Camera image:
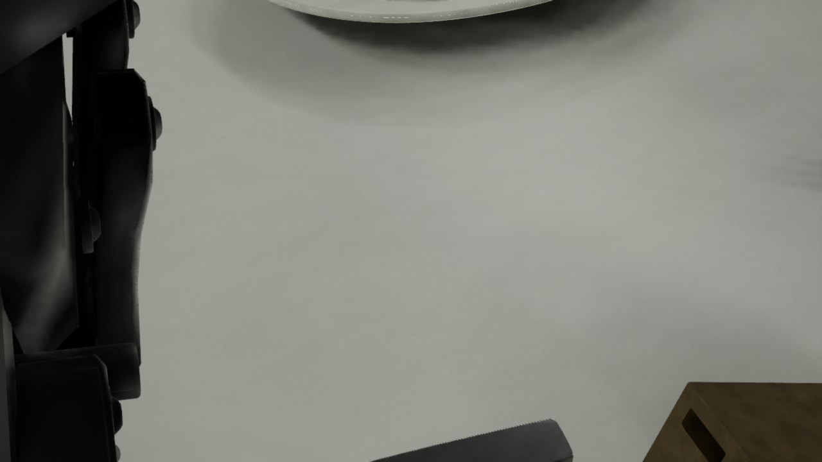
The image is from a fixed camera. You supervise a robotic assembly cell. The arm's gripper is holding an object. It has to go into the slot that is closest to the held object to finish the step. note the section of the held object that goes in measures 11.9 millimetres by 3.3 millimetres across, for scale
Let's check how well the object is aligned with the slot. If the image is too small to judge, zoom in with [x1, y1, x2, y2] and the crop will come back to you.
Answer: [450, 162, 750, 462]
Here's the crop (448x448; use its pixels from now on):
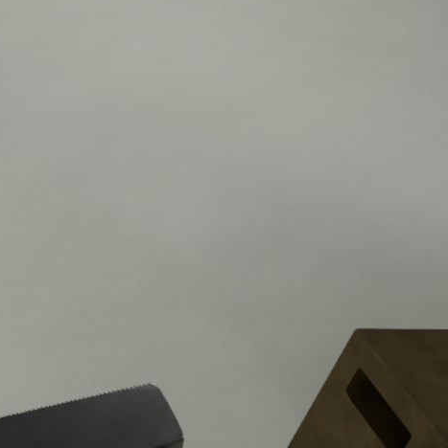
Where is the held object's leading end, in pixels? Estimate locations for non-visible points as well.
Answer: (170, 416)
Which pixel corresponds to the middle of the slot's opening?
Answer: (377, 412)
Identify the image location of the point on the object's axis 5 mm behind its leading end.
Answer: (134, 426)
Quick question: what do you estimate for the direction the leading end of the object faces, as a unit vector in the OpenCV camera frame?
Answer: [0.95, -0.21, 0.22]
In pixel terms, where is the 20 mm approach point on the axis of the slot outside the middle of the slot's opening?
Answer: (262, 415)
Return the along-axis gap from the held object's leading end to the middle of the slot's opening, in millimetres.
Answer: 34.8 mm
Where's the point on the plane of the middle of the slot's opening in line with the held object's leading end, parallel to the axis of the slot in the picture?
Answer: (377, 412)
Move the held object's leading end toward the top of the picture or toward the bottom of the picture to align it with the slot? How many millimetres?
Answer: down, 0.1 mm
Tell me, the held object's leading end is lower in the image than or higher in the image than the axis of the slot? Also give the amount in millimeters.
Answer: higher, 0.1 mm
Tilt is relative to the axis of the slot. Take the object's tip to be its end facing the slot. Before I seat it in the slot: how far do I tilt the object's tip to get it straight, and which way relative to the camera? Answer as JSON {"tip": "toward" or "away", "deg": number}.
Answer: {"tip": "away", "deg": 16}
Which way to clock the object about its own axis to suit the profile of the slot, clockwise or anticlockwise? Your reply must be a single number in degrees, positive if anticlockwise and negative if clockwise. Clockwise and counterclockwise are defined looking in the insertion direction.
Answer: 4
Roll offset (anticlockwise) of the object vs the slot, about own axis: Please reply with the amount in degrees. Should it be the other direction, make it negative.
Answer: -4
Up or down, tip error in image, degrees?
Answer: Up 13°
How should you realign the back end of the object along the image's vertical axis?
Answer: Tilt it up
